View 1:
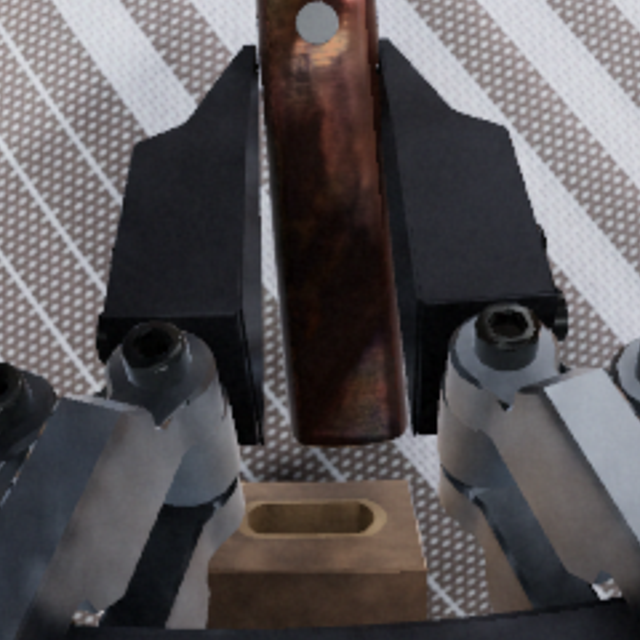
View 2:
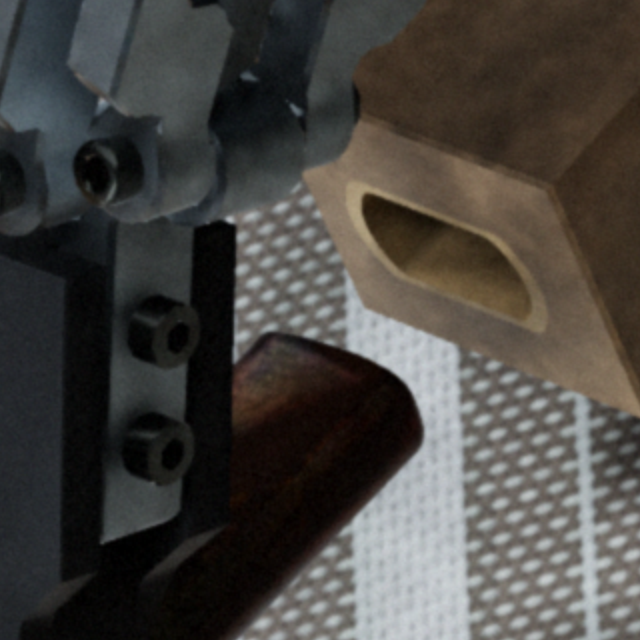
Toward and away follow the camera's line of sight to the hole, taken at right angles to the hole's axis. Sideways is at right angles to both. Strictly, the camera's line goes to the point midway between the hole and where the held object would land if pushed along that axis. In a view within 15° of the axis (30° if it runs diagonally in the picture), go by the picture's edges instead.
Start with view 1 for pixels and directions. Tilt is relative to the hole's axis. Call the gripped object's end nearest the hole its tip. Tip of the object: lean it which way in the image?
Left
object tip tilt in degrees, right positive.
3
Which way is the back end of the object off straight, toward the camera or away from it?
Toward the camera, by 5°.
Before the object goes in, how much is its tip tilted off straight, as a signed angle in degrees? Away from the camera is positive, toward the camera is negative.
+5°
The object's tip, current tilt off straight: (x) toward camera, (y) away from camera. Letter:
y
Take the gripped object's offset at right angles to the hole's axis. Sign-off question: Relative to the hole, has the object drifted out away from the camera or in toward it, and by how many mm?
Out away from the camera, 8.4 mm
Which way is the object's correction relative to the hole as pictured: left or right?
Left
